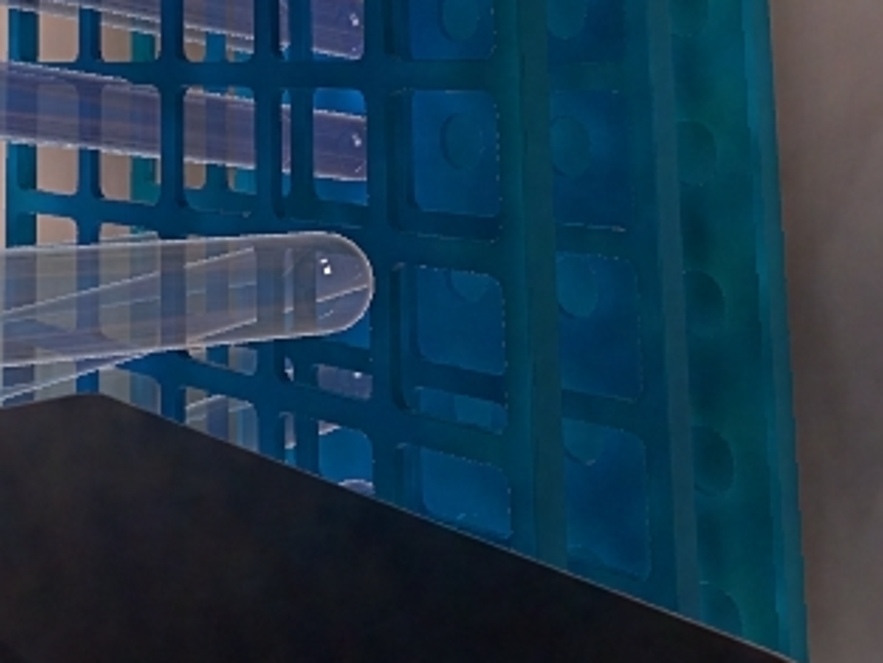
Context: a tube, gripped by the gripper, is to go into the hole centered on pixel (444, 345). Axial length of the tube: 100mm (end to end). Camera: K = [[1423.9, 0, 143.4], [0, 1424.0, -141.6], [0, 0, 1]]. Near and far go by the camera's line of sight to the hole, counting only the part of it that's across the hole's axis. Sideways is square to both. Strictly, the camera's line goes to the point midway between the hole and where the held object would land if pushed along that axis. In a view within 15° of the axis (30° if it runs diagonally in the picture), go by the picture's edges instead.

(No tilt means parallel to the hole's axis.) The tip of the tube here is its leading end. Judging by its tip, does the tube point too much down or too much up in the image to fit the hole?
down

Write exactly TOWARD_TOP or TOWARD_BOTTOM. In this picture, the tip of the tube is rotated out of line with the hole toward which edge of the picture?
TOWARD_BOTTOM

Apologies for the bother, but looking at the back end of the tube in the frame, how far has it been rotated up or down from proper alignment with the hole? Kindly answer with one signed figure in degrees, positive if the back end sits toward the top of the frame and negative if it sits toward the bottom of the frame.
+3.0°

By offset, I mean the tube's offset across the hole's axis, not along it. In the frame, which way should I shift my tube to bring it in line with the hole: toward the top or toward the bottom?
bottom

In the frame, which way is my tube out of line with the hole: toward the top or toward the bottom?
top

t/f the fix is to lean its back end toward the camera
true
